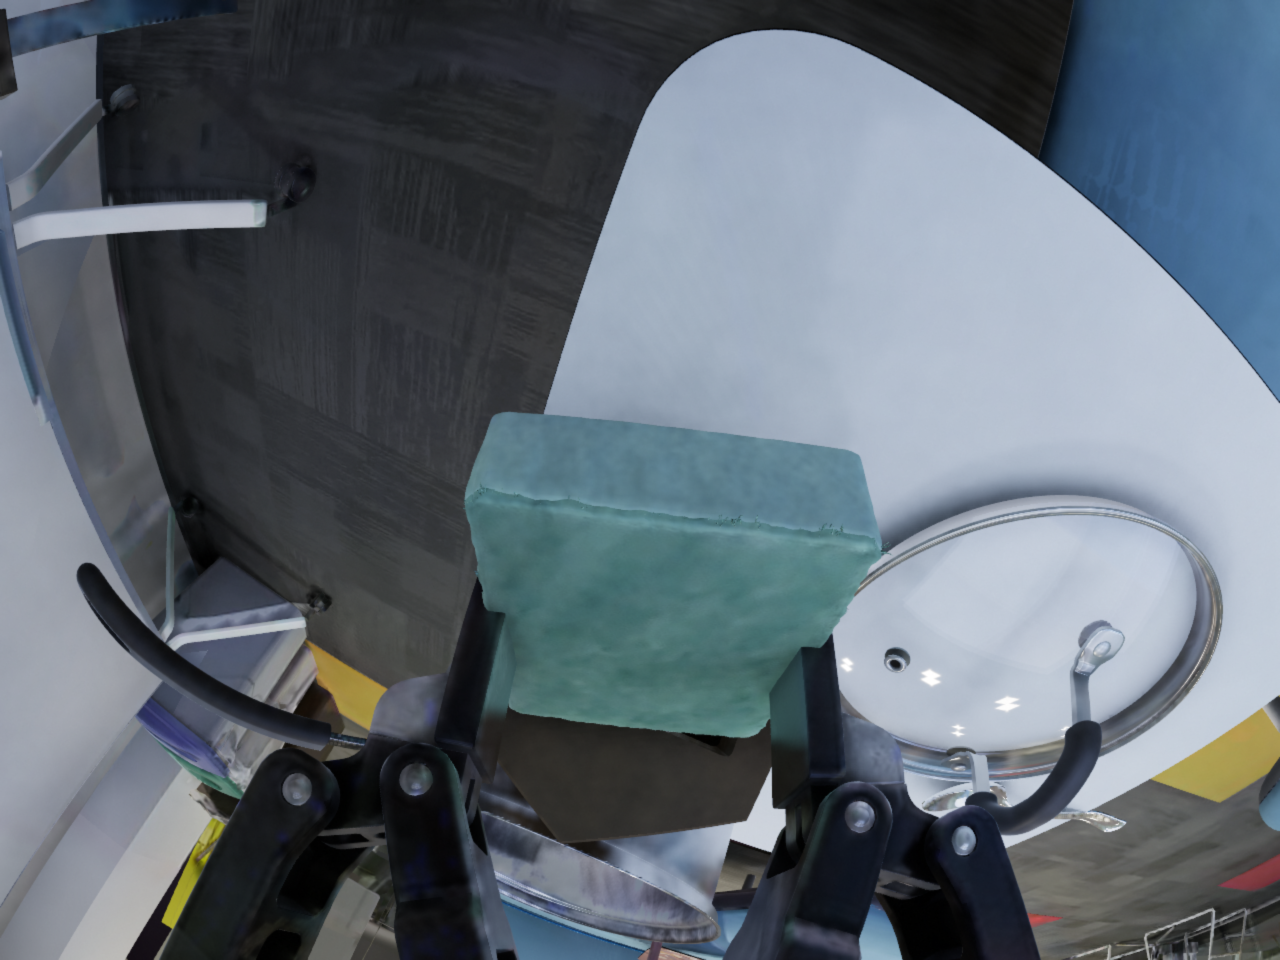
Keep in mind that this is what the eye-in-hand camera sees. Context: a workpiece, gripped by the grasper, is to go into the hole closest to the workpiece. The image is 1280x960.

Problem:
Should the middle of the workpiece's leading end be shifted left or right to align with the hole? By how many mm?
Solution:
1.5 mm right

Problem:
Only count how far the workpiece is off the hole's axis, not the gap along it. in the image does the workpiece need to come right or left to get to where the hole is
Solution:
right

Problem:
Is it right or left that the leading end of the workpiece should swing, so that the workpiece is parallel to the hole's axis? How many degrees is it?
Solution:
1° right

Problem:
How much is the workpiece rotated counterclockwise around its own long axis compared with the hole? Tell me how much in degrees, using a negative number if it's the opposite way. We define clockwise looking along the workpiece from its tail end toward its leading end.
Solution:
18

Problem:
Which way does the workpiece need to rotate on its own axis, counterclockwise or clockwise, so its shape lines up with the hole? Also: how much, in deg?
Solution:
18° clockwise

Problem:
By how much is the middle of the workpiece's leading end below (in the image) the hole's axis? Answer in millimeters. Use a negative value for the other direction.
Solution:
4.4

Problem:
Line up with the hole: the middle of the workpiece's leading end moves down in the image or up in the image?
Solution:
Up

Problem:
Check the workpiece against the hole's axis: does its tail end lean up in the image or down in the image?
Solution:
Up
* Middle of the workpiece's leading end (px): (635, 699)
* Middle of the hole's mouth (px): (638, 679)
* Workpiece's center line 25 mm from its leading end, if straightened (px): (642, 709)
